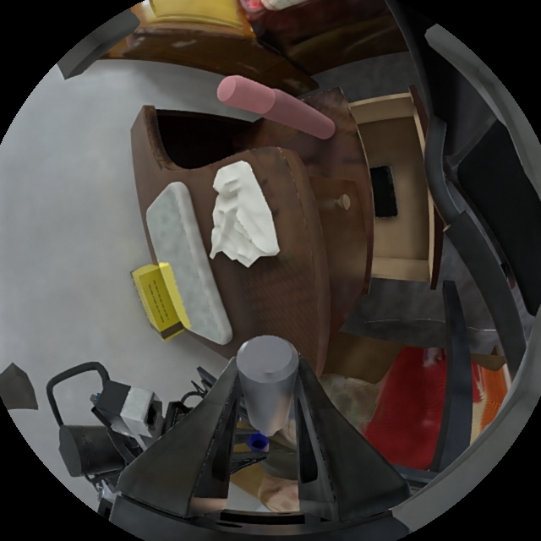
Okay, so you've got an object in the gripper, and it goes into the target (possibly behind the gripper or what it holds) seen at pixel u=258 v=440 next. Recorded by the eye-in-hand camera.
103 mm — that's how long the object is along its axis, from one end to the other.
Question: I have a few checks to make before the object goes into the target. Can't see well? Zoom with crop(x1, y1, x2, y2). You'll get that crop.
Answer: crop(210, 390, 310, 490)
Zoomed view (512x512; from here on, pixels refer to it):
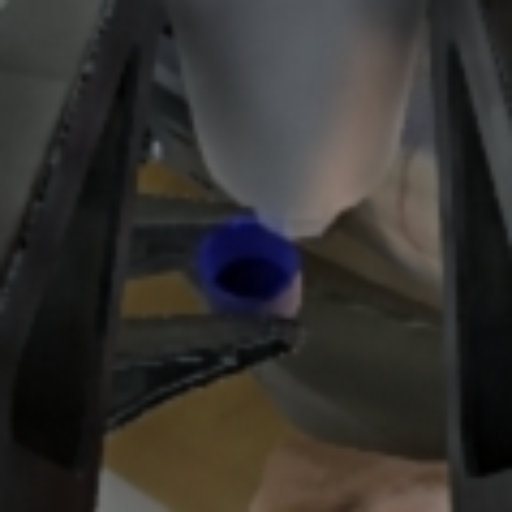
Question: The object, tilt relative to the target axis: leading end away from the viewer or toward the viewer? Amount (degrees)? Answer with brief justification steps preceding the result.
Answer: If it were straight, the object would be seen about 22° from end-on
It's seen about 18° from end-on
Its tail end leans 22 - 18 = 4° toward the viewer, so its leading end points away from the viewer
Answer: 4° away
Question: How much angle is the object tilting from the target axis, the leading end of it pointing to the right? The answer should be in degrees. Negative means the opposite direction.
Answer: +1
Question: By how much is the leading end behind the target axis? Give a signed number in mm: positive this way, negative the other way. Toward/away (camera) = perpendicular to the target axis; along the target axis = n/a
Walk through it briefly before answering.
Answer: Leading end at [296, 200], target at [248, 260]
Gap along the axis ≈ 26.6 mm
Pushed straight in, it lands at [296, 253]
Its miss has a component of 5.5 px away from the viewer
Scale that way ≈ 4.89 px/mm
Offset = 5.5 / 4.89 = 1.1 mm
Answer: +1.1
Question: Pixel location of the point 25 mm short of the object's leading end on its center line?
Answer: [295, 149]
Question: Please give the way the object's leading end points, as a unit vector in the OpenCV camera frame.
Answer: [0.00, 0.88, 0.47]
